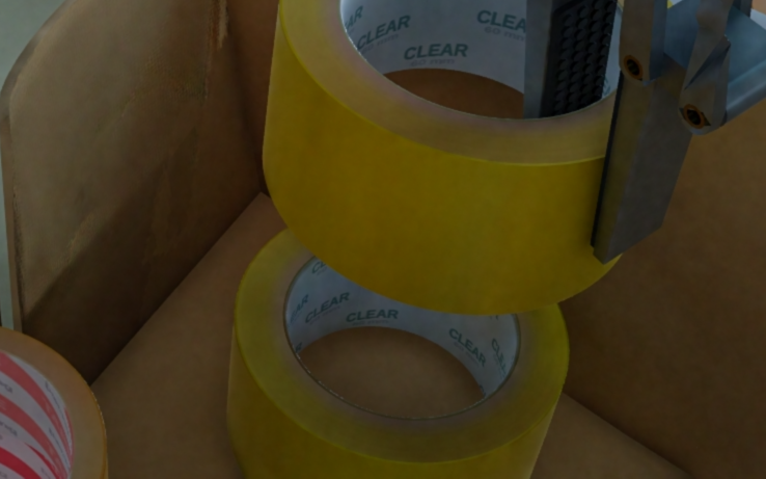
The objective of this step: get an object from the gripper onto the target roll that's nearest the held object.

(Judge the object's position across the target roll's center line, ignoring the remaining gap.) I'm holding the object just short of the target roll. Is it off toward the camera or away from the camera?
It's off toward the camera.
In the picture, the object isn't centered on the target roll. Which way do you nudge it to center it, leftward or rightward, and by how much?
Leftward, 4.4 mm
